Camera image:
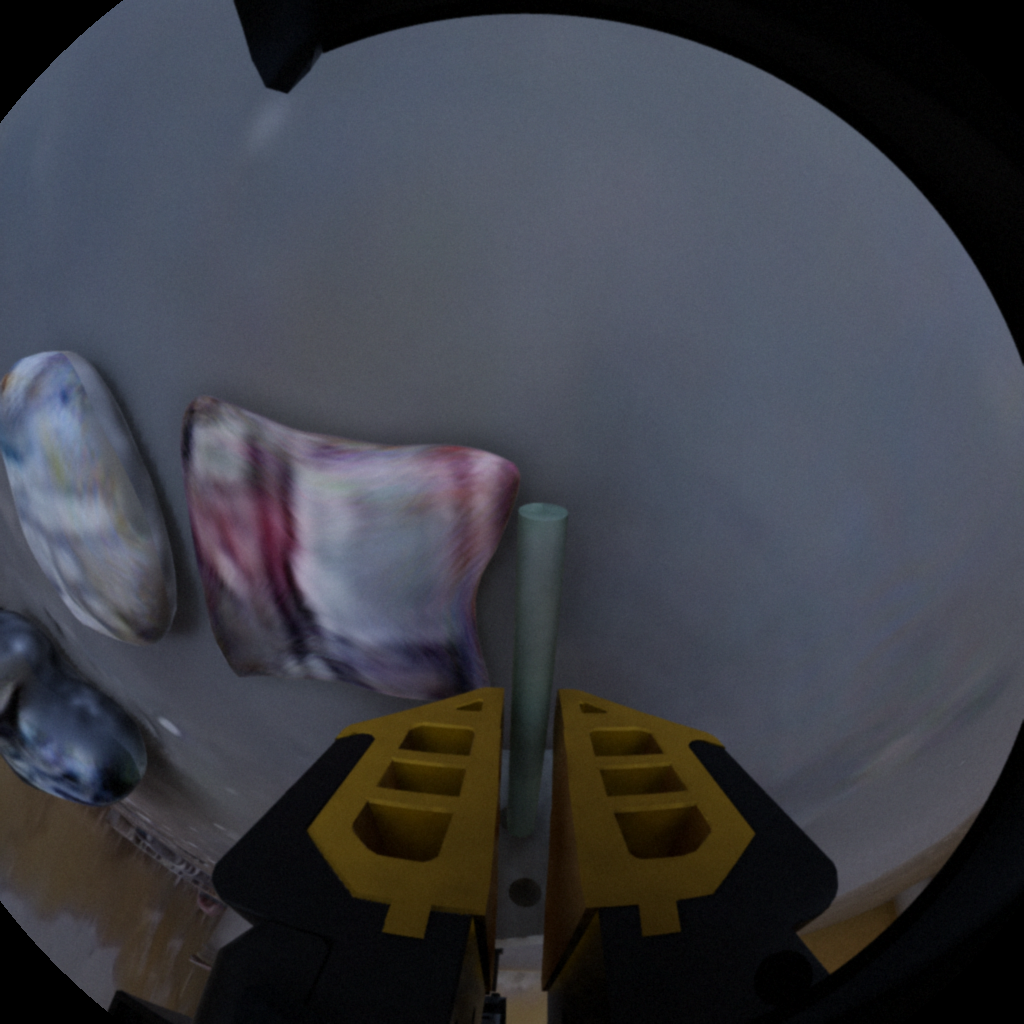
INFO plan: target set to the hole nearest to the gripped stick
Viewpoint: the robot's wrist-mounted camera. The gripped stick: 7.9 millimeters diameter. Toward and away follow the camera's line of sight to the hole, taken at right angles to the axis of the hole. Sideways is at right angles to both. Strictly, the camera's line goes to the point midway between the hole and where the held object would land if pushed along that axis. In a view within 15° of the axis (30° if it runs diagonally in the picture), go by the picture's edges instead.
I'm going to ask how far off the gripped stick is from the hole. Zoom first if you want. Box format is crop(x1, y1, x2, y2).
crop(460, 730, 610, 880)
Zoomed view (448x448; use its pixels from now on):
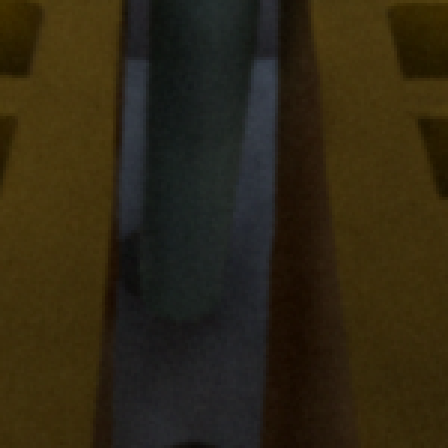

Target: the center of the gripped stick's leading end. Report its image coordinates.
(181, 285)

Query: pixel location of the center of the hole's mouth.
(159, 265)

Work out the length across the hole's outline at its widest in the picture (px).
92 px

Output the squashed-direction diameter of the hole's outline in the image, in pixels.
77 px

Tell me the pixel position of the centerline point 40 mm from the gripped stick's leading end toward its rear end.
(202, 44)

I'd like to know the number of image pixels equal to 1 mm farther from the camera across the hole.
8.2

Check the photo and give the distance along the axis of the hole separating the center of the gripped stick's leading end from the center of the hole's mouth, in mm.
9.6 mm

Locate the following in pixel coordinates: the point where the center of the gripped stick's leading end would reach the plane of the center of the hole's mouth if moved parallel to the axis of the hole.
(157, 315)

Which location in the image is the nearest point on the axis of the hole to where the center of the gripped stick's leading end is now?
(182, 232)

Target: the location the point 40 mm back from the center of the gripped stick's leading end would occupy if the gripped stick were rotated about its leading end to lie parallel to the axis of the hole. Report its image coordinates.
(318, 103)

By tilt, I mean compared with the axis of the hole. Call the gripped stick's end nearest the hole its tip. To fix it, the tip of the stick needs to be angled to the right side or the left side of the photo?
It needs to be angled to the left side.

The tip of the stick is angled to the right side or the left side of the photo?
It is angled to the right side.

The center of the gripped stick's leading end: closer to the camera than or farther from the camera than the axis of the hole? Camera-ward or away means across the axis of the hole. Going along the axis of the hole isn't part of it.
closer

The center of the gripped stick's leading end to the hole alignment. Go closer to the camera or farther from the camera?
farther

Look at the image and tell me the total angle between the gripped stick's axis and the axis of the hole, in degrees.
14.4°
